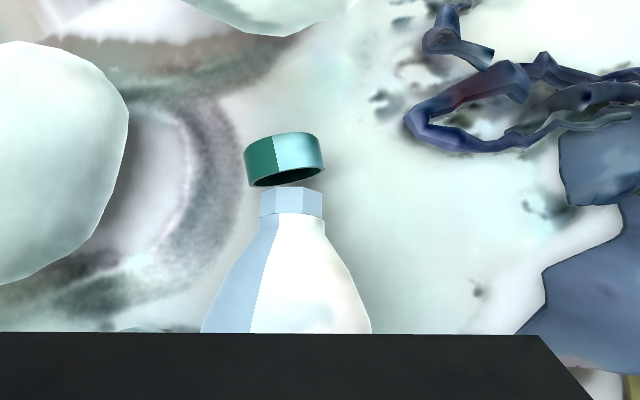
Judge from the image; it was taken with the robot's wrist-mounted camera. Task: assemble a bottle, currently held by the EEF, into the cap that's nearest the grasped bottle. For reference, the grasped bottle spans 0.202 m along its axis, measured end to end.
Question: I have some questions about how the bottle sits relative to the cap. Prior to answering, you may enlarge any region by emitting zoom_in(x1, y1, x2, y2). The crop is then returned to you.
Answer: zoom_in(170, 110, 380, 320)
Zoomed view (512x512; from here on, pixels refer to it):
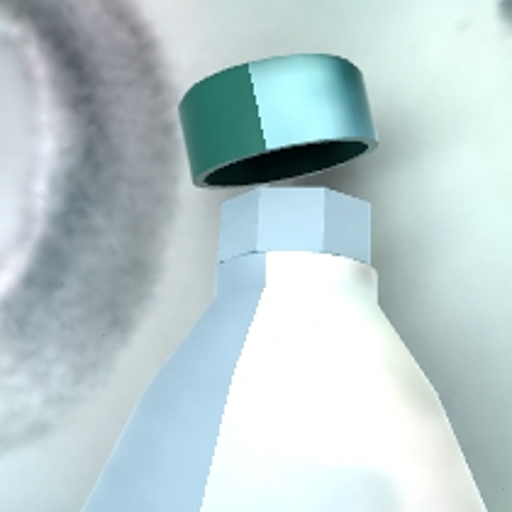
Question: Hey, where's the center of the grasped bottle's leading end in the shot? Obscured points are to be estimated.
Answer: (298, 213)
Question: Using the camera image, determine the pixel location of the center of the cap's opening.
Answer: (287, 165)
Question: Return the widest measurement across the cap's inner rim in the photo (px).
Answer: 167
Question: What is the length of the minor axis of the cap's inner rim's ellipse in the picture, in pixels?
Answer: 30
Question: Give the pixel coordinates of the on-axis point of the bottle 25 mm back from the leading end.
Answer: (294, 347)
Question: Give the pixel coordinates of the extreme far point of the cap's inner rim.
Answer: (290, 178)
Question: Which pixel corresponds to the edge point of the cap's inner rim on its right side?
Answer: (369, 147)
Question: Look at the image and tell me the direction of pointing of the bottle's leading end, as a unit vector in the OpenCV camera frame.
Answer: [0.00, -0.95, 0.32]
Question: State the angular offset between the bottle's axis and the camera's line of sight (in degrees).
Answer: 70.8
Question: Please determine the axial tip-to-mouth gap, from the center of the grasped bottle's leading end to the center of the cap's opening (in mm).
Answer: 8.4
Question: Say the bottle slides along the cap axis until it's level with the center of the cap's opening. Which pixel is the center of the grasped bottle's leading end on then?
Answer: (289, 169)
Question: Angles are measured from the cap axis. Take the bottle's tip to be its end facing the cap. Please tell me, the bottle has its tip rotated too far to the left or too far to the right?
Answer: Too far to the right.
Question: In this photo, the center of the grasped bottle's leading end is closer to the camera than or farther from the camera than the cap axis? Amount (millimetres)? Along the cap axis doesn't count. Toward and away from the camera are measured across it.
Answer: Hard to tell from this view: somewhere between 2.0 mm farther and 13.0 mm farther. A closer look or another angle would help.
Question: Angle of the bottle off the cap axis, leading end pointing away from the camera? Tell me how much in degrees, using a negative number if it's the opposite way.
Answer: 13.2
